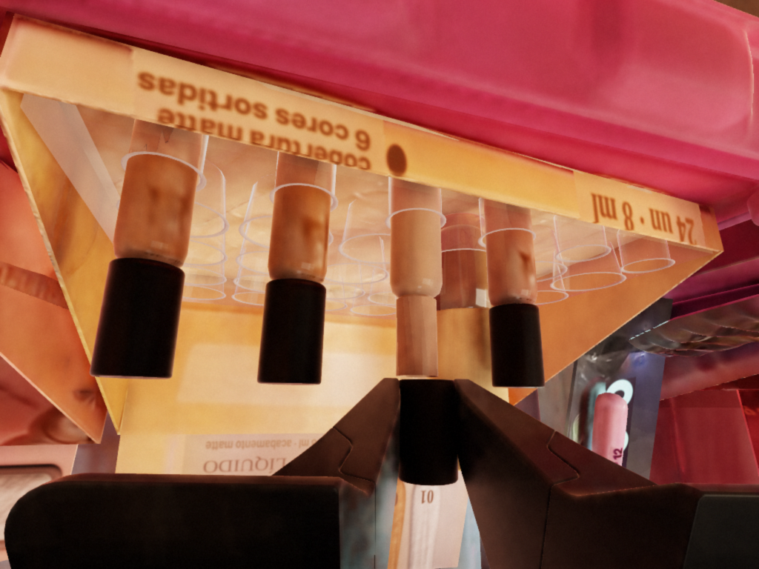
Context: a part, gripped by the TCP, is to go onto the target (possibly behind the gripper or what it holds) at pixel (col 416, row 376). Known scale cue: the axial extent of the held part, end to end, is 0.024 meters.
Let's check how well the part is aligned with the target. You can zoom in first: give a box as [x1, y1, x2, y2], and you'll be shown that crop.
[330, 330, 510, 510]
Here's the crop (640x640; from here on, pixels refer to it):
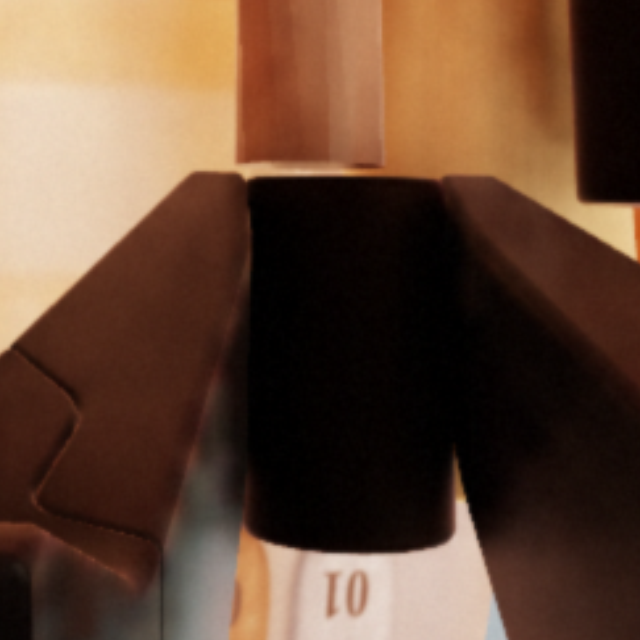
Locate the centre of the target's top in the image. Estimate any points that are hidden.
(309, 166)
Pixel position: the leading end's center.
(343, 178)
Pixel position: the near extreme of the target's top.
(308, 161)
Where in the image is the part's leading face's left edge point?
(242, 177)
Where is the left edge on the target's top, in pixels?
(233, 165)
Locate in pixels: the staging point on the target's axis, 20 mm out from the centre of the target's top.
(312, 460)
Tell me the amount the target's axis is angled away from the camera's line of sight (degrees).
86.8°
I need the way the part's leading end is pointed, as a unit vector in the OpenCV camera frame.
[0.01, -0.96, 0.27]
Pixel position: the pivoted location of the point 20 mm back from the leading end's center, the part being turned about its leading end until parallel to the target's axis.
(348, 474)
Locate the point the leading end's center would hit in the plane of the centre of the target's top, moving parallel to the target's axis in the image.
(342, 166)
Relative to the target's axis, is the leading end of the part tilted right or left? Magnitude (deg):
right, 0.1°
